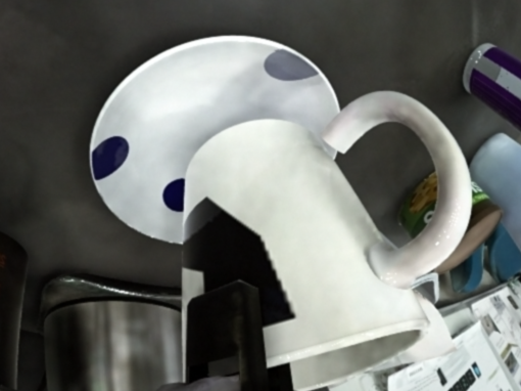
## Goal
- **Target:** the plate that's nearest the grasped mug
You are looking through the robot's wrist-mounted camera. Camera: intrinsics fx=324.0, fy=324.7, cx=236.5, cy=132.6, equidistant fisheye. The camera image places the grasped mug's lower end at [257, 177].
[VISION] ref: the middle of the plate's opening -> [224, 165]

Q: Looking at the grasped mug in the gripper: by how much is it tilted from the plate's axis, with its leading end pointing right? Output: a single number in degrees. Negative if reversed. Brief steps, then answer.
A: Leading end at [257, 177]
50 mm back along its center line: [279, 255]
If it were straight, that would be at [291, 252]
The difference has a component of 12.4 px left
At about 2.31 px/mm, that's 12.4 / 2.31 = 5.4 mm
Its back end leans asin(5.4 / 50) = 6° that way, so its leading end points right
So: 6
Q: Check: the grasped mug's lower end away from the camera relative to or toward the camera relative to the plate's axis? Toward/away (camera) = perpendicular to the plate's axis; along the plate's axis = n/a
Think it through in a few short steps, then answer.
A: Leading end at [257, 177], plate at [224, 165]
Gap along the axis ≈ 6.7 mm
Pushed straight in, it lands at [254, 168]
Its miss has a component of 14.2 px away from the camera
Scale that way ≈ 1.34 px/mm
Offset = 14.2 / 1.34 = 10.6 mm
So: away
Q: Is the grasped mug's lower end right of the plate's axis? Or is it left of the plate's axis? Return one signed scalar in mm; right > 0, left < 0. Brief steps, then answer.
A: Leading end at [257, 177], plate at [224, 165]
Gap along the axis ≈ 6.7 mm
Pushed straight in, it lands at [254, 168]
Its miss has a component of 26.7 px right
Scale that way ≈ 1.85 px/mm
Offset = 26.7 / 1.85 = 14.4 mm
So: 14.4
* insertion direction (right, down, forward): [-0.25, -0.56, 0.79]
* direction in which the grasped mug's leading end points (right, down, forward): [-0.14, -0.59, 0.80]
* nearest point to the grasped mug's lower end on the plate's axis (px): [227, 173]
